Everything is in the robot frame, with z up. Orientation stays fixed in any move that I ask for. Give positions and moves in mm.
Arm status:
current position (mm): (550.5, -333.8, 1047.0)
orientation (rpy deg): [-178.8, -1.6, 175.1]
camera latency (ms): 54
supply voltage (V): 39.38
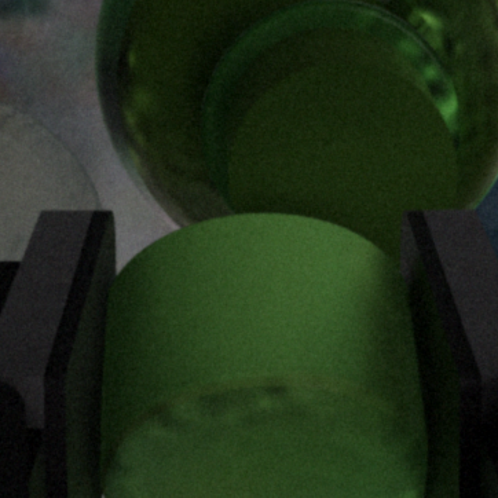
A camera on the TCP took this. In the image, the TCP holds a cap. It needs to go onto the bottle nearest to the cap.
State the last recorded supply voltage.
39.38 V
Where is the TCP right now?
(550.5, -333.8, 1047.0)
